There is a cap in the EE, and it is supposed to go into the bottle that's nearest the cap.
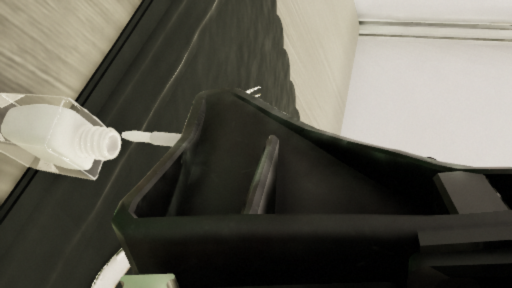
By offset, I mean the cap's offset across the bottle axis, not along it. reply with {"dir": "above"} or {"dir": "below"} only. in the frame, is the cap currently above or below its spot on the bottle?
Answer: {"dir": "above"}

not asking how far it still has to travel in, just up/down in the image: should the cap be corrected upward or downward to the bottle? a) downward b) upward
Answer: a

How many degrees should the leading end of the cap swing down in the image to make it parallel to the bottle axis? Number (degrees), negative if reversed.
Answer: -1

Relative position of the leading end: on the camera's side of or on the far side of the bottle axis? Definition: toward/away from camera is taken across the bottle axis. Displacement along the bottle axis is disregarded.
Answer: camera's side

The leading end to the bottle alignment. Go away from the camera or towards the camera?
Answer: away
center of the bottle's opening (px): (113, 144)
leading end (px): (123, 135)
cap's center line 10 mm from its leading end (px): (148, 137)
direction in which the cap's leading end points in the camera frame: [-0.93, -0.09, 0.35]
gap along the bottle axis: 5.2 mm
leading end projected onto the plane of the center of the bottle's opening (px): (111, 133)
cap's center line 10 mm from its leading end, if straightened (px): (148, 138)
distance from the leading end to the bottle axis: 4.3 mm
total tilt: 1°
